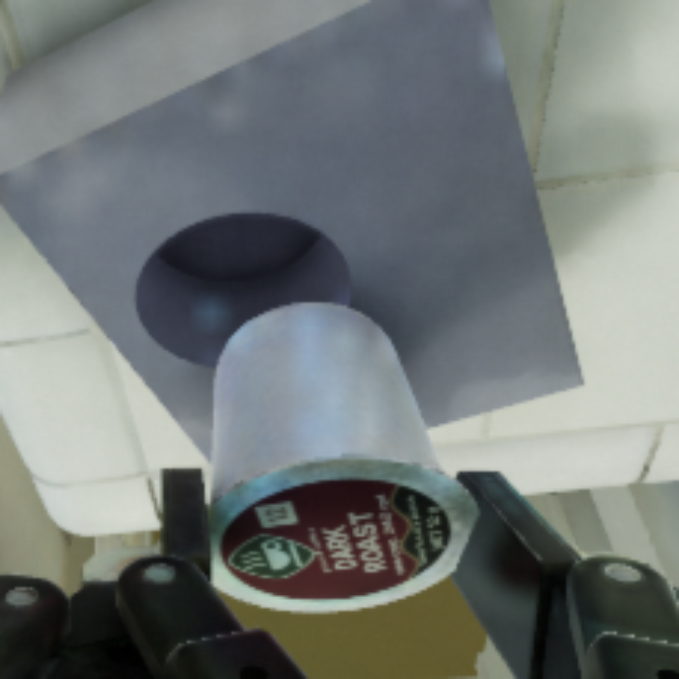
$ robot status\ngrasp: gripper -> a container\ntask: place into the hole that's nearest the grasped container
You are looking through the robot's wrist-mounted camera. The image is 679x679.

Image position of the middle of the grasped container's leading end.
(302, 358)
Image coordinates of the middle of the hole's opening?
(242, 298)
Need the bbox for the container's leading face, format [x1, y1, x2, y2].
[219, 297, 386, 411]
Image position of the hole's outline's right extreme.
(351, 283)
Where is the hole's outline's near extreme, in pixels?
(229, 214)
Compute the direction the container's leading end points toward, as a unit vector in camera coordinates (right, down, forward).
[0.01, -0.73, 0.69]
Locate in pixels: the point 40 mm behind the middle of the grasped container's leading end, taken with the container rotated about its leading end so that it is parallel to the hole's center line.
(326, 519)
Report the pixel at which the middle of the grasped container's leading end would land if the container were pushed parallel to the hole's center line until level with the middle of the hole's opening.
(302, 357)
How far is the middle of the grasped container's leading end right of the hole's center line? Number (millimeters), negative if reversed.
11
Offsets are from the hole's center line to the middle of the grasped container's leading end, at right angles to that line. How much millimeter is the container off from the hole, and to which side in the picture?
11 mm to the right
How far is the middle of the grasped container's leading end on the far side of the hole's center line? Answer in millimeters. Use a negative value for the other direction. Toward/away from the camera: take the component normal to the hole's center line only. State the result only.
20
